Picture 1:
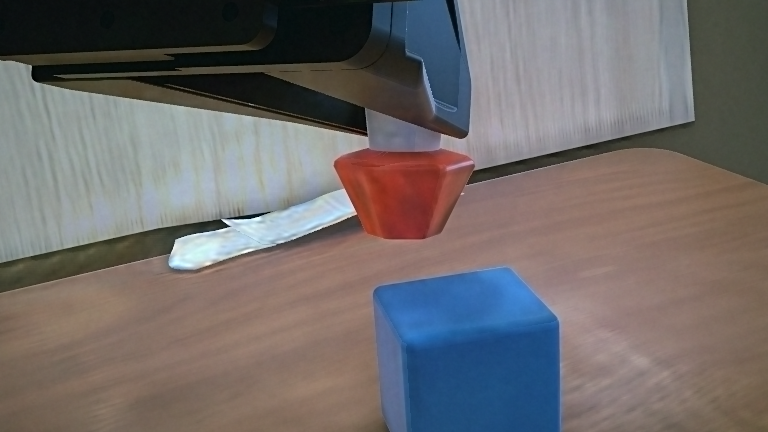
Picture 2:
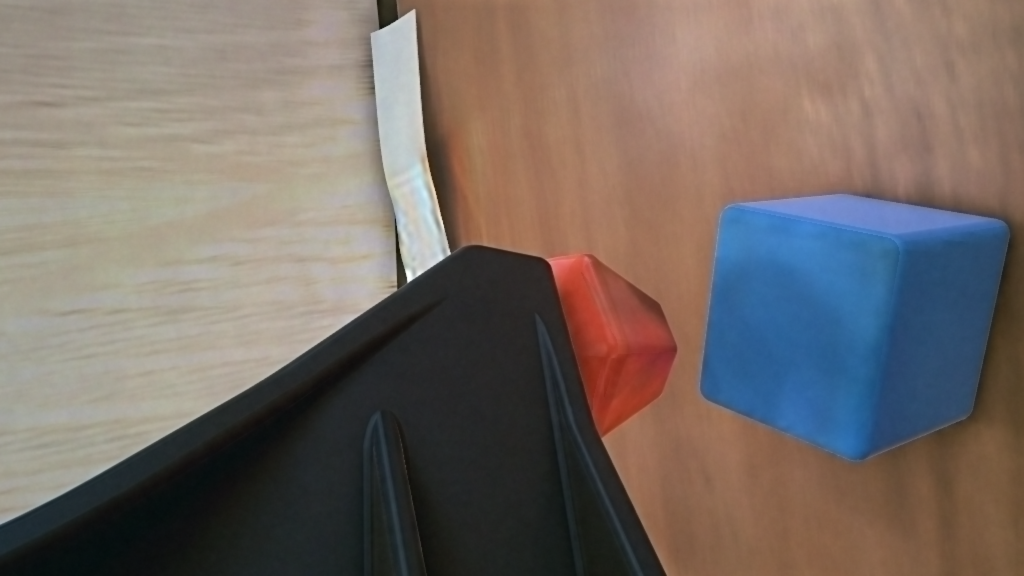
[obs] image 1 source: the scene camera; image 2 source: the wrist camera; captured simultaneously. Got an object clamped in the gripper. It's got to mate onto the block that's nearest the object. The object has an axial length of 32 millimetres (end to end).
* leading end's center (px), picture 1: [403, 234]
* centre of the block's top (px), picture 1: [461, 299]
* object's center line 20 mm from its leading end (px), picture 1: [404, 137]
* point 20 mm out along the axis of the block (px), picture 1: [457, 203]
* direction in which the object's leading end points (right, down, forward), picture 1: [0.00, 0.99, 0.15]
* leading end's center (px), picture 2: [645, 349]
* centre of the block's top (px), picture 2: [785, 327]
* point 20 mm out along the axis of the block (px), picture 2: [687, 350]
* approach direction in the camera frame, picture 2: [0.78, -0.11, 0.61]
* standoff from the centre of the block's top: 9 mm
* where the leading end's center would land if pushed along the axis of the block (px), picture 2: [684, 340]
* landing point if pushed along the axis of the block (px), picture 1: [406, 272]
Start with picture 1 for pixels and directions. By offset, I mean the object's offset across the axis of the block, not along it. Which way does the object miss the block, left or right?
left
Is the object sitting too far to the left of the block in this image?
Yes
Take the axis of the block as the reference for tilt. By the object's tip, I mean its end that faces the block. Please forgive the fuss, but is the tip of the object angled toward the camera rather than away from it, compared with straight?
Yes
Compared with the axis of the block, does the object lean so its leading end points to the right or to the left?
left
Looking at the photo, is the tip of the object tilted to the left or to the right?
To the left.
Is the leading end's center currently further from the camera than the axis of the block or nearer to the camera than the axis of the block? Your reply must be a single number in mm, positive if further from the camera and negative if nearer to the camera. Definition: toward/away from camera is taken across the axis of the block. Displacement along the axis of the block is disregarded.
15
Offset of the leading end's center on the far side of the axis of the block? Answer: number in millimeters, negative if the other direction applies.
15
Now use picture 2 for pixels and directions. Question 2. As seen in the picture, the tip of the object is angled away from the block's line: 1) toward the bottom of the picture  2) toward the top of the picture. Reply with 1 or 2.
1
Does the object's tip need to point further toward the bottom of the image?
No
